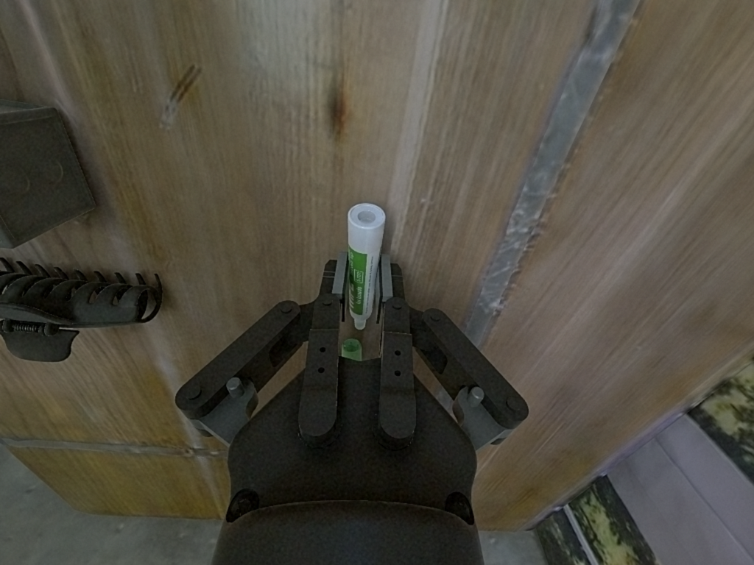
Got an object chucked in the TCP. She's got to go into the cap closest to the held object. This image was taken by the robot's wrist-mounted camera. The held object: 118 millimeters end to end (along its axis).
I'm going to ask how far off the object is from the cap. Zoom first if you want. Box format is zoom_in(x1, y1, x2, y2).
zoom_in(300, 290, 400, 390)
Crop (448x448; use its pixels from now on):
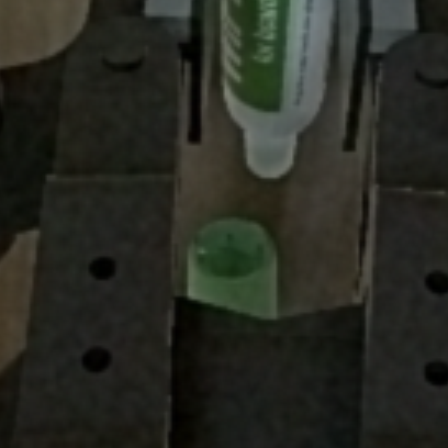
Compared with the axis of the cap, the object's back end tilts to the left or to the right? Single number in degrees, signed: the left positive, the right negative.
-1
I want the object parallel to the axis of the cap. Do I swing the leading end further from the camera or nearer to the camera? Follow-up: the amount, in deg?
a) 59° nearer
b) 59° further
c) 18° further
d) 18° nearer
d
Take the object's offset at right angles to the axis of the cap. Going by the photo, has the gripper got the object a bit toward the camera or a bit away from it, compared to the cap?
A bit away from the camera, 4.4 mm.
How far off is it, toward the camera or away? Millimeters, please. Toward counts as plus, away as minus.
-4.4 mm
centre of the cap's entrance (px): (232, 249)
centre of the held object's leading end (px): (263, 177)
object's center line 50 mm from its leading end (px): (272, 18)
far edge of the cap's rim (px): (233, 222)
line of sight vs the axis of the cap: 43°
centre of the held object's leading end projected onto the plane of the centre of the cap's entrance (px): (261, 231)
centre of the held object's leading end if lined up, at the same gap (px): (232, 195)
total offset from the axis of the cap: 6.9 mm
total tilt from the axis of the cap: 18°
